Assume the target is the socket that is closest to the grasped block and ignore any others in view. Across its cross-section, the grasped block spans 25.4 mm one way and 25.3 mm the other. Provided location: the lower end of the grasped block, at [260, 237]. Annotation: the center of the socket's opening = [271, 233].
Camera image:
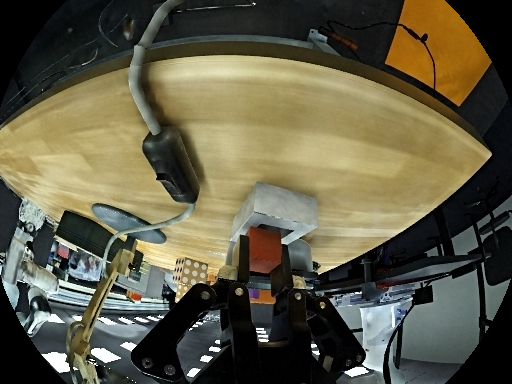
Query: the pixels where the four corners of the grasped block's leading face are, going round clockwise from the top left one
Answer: [250, 225], [281, 233], [268, 246], [240, 240]
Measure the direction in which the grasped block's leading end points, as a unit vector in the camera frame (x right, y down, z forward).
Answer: [0.05, -0.71, 0.70]
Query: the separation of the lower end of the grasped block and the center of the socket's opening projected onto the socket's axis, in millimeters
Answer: 4 mm
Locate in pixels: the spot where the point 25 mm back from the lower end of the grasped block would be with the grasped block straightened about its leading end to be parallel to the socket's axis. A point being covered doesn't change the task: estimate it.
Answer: [257, 267]
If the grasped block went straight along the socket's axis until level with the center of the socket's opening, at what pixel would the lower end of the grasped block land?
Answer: [260, 232]
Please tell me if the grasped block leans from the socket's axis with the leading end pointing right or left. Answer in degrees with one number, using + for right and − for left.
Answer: -3
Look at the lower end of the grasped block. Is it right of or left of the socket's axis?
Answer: Left
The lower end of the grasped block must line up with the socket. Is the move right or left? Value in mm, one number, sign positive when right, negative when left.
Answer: 8
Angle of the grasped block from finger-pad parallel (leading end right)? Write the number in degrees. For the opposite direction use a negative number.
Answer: 0
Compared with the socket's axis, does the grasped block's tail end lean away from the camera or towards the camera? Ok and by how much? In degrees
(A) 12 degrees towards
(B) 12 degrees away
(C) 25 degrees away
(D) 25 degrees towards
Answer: A
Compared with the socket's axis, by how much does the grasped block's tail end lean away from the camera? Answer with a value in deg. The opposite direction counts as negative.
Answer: -12
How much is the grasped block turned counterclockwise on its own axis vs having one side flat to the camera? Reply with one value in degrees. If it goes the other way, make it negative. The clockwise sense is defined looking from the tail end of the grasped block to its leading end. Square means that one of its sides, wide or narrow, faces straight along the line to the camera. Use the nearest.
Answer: -21
